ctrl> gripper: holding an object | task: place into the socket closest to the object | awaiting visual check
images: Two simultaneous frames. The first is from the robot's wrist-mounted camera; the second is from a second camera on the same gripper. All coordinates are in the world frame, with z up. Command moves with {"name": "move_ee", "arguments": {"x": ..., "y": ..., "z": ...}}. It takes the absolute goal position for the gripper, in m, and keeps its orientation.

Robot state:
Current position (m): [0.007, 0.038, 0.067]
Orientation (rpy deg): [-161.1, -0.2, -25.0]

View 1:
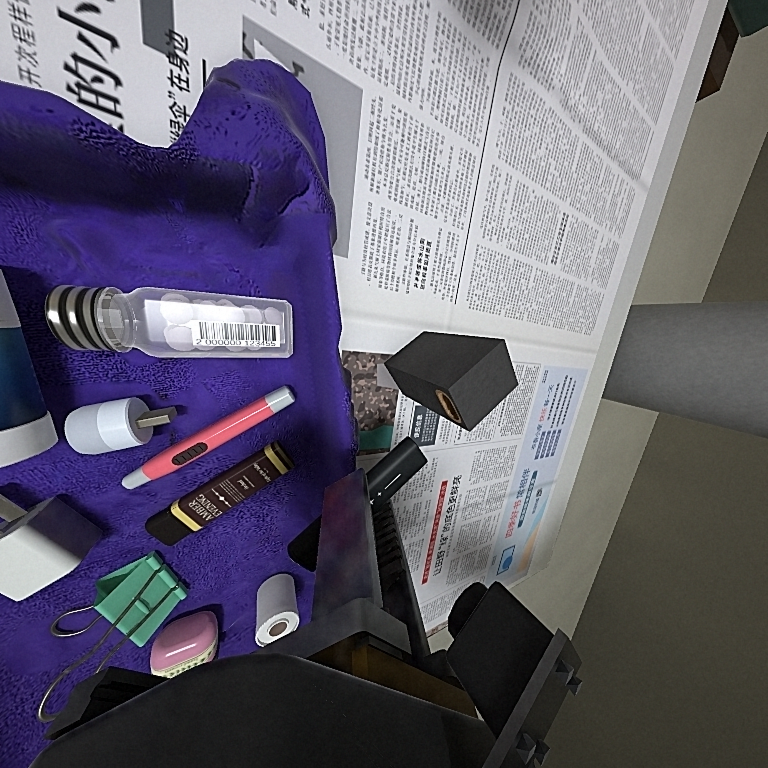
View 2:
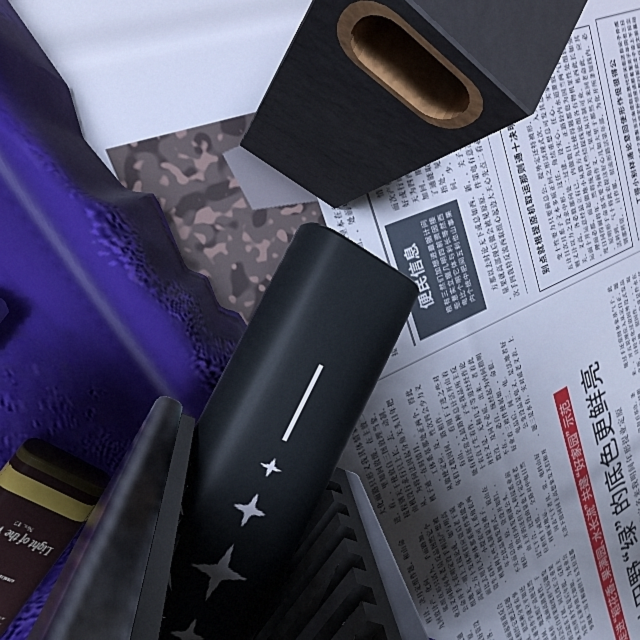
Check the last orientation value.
[-161.1, -0.2, -25.0]

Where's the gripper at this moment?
[0.007, 0.038, 0.067]

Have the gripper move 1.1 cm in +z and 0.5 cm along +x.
{"name": "move_ee", "arguments": {"x": 0.012, "y": 0.038, "z": 0.078}}
